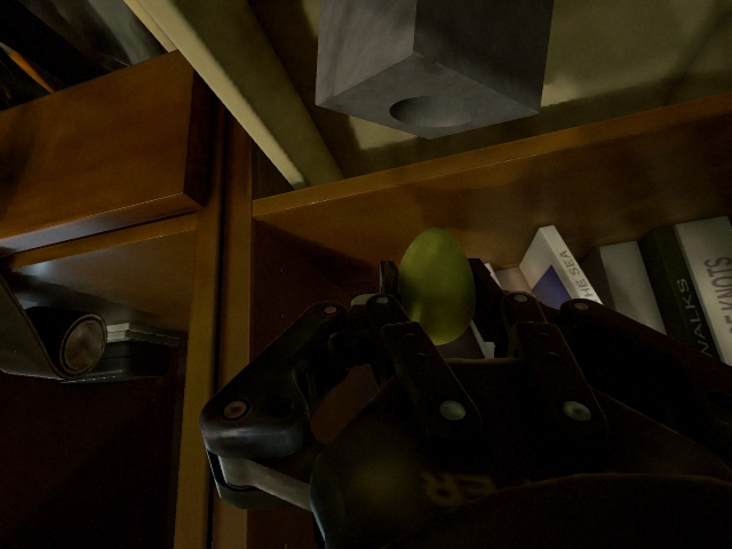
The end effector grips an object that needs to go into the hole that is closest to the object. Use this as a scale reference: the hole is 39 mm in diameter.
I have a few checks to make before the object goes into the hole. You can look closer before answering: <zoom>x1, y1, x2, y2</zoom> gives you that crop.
<zoom>240, 10, 640, 410</zoom>
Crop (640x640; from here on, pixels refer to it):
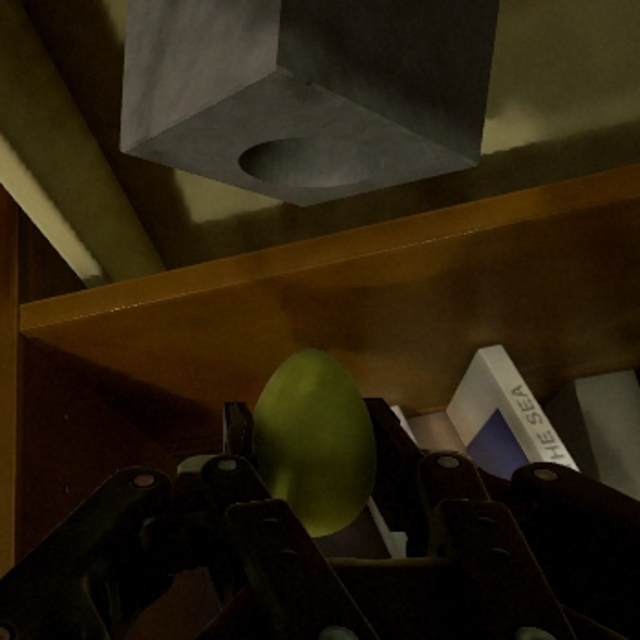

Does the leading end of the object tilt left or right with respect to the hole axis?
Left

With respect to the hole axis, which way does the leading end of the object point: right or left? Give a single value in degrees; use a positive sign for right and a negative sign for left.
-4

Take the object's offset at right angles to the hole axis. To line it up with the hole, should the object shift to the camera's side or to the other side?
the camera's side

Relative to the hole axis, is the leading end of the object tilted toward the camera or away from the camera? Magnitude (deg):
19° away

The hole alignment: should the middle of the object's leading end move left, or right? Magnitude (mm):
5.5 mm left

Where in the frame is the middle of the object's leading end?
[311, 350]

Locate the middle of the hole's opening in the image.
[309, 165]

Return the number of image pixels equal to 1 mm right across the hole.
3.7

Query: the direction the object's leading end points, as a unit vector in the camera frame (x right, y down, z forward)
[0.06, -0.97, 0.21]

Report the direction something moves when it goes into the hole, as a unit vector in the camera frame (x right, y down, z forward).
[0.07, -0.99, -0.12]

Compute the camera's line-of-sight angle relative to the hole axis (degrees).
72

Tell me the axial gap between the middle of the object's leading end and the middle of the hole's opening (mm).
49.6

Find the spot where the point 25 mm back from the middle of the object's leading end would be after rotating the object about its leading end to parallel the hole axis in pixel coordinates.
[303, 434]

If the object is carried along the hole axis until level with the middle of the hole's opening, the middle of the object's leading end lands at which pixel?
[328, 174]

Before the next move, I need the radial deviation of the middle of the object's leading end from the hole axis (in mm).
9.2
